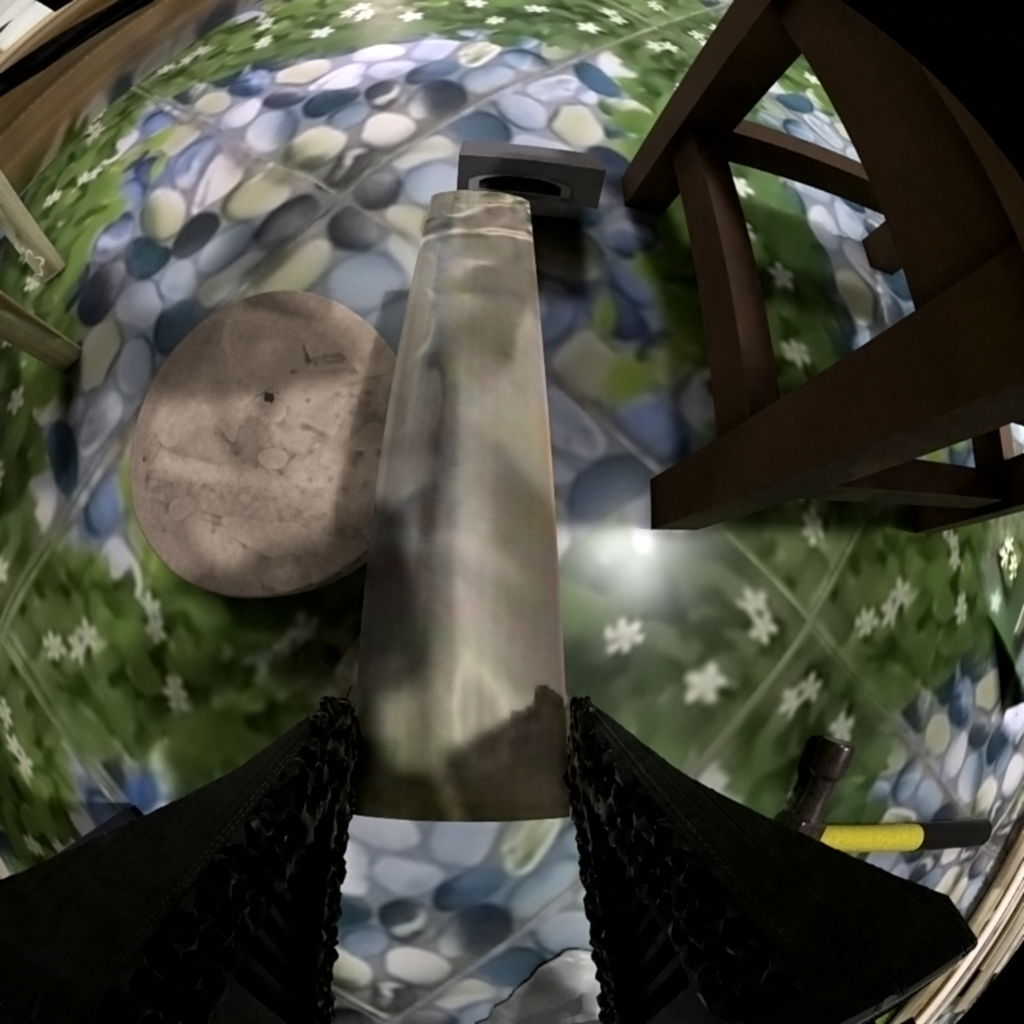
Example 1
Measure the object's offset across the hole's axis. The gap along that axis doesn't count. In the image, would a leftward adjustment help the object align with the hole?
No
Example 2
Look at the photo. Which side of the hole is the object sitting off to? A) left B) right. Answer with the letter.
A
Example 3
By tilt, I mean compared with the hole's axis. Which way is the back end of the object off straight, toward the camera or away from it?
Away from the camera, by 6°.
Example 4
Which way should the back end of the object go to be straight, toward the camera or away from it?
Toward the camera, by 6°.
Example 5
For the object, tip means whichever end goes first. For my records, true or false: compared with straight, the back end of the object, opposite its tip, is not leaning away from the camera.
False
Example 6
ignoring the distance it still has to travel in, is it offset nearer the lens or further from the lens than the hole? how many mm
nearer the lens, 9.8 mm
